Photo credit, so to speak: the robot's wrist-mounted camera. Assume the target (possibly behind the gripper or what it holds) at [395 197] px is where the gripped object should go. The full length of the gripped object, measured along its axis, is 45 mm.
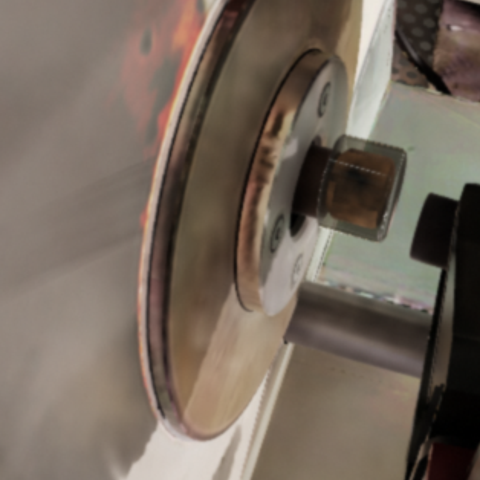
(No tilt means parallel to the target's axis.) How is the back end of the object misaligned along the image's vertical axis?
Tilted down

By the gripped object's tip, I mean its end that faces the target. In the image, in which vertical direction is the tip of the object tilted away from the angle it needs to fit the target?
Up

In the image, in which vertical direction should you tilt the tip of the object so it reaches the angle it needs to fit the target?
Down

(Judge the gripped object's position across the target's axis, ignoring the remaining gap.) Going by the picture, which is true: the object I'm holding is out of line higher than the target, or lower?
lower
